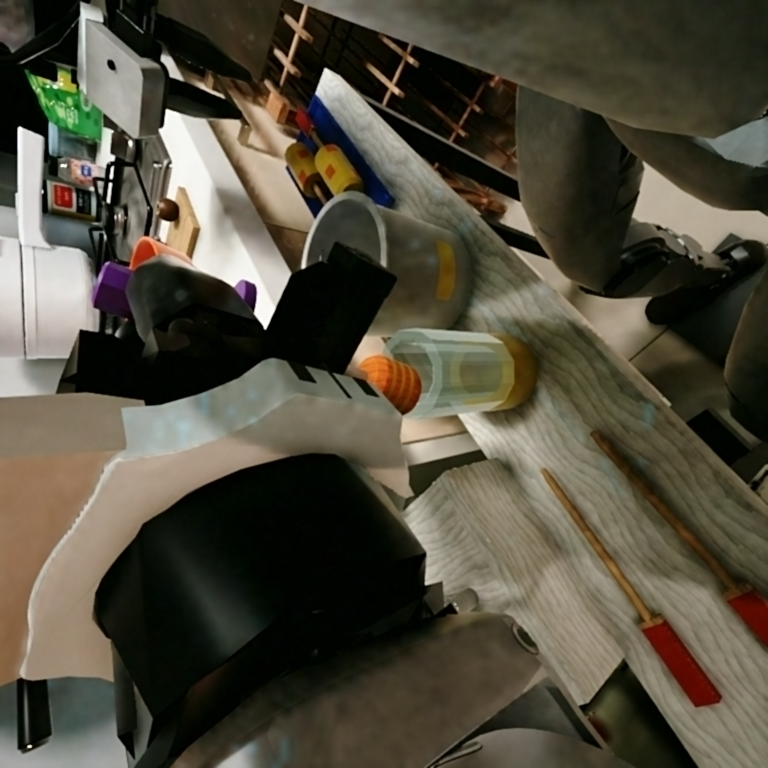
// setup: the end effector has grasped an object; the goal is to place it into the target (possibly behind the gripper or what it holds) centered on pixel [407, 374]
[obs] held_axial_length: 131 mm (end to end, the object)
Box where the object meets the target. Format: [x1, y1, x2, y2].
[330, 320, 500, 490]
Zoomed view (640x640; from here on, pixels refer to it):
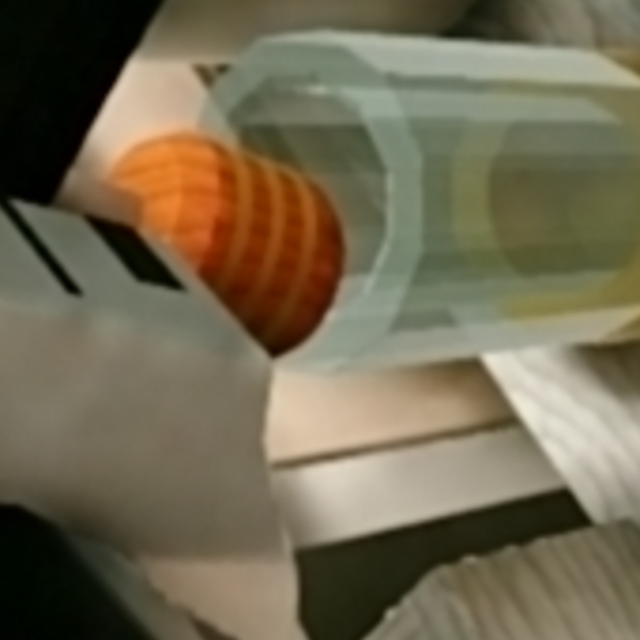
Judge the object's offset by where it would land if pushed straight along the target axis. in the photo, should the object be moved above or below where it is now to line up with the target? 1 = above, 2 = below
1
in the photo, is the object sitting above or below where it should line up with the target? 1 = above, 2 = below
2
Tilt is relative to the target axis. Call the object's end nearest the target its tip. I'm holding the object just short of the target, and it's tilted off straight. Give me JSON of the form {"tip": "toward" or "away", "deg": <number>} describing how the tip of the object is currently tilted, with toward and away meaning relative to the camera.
{"tip": "toward", "deg": 7}
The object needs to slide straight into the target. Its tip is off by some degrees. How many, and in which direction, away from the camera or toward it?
7 degrees, toward the camera.
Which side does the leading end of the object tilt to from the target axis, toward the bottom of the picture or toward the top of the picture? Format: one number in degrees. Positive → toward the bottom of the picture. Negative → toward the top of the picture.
19
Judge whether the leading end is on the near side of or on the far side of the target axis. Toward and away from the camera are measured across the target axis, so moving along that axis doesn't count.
near side
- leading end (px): (292, 278)
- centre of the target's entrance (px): (292, 204)
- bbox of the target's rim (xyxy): [209, 77, 386, 329]
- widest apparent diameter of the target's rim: 253 px
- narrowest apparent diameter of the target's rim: 177 px
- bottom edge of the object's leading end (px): (273, 363)
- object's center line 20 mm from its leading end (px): (167, 233)
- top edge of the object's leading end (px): (310, 194)
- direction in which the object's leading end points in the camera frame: [0.80, 0.29, 0.53]
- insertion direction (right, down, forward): [0.75, -0.04, 0.66]
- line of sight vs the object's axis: 55°
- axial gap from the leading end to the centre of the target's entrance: 6.4 mm
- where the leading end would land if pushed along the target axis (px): (326, 275)
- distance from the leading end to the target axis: 11.4 mm
